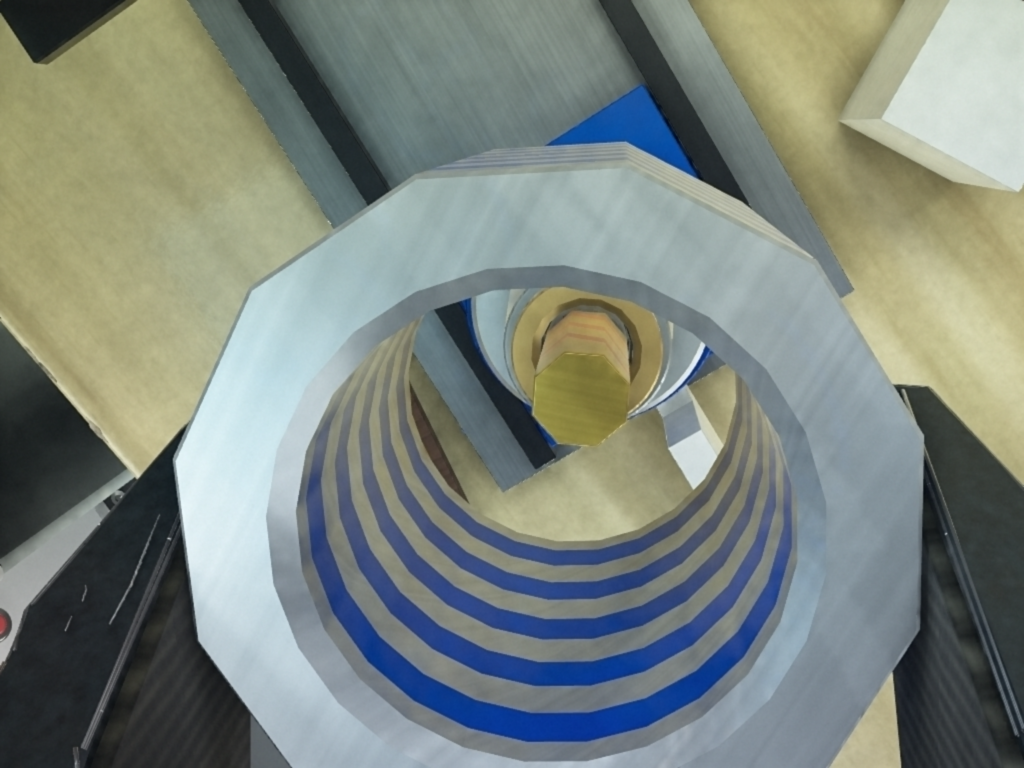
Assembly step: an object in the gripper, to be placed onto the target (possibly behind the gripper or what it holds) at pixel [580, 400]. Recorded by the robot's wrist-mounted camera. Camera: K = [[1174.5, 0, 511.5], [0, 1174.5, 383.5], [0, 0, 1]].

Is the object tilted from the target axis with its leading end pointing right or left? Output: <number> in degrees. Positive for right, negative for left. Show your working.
Leading end at (571, 383)
30 mm back along its center line: (553, 476)
If it were straight, that would be at (558, 471)
The difference has a component of 4.2 px left
At about 13.6 px/mm, that's 4.2 / 13.6 = 0.3 mm
Its tail end leans asin(0.3 / 30) = 1° that way, so its leading end points right
So: 1

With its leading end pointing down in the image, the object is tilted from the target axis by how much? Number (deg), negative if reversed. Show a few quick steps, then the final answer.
Leading end at (571, 383)
30 mm back along its center line: (553, 476)
If it were straight, that would be at (558, 471)
The difference has a component of 5.0 px down in the image
At about 13.06 px/mm, that's 5.0 / 13.06 = 0.4 mm
Its tail end leans asin(0.4 / 30) = 1° that way, so its leading end points up in the image
So: -1

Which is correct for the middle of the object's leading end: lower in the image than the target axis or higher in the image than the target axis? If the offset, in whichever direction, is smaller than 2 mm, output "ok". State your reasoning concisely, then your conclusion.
Leading end at (571, 383), target at (580, 400)
Gap along the axis ≈ 23.0 mm
Pushed straight on, it lands at (577, 341)
Its miss has a component of 58.9 px up in the image
Scale that way ≈ 8.29 px/mm
Offset = 58.9 / 8.29 = 7.1 mm
So: Higher

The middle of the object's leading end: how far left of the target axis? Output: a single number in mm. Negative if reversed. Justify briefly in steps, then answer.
Leading end at (571, 383), target at (580, 400)
Gap along the axis ≈ 23.0 mm
Pushed straight on, it lands at (577, 341)
Its miss has a component of 4.3 px left
Scale that way ≈ 8.48 px/mm
Offset = 4.3 / 8.48 = 0.5 mm
So: 0.5

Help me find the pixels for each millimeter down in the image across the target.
8.2

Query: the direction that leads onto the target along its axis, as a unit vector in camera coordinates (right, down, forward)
[0.08, -0.21, 0.97]

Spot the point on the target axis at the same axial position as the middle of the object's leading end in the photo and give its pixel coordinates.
(575, 453)

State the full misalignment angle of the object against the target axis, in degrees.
1°
